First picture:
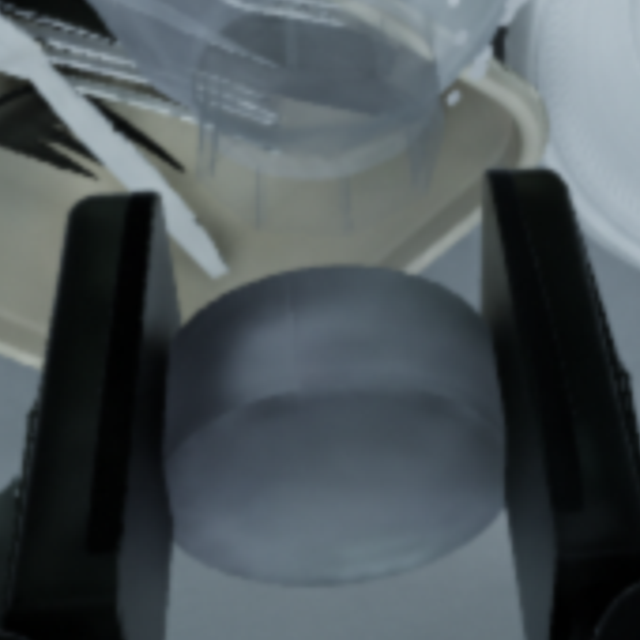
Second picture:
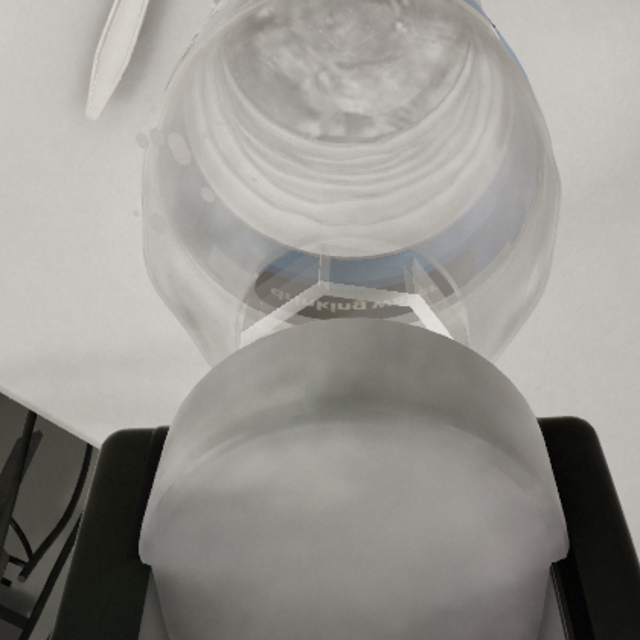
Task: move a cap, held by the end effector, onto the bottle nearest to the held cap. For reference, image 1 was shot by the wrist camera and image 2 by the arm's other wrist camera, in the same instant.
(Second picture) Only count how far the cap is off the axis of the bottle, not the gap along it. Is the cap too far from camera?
No
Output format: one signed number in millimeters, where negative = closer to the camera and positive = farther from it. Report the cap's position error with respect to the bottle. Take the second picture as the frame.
-5.3
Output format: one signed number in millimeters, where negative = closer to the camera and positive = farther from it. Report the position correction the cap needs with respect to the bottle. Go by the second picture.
5.3
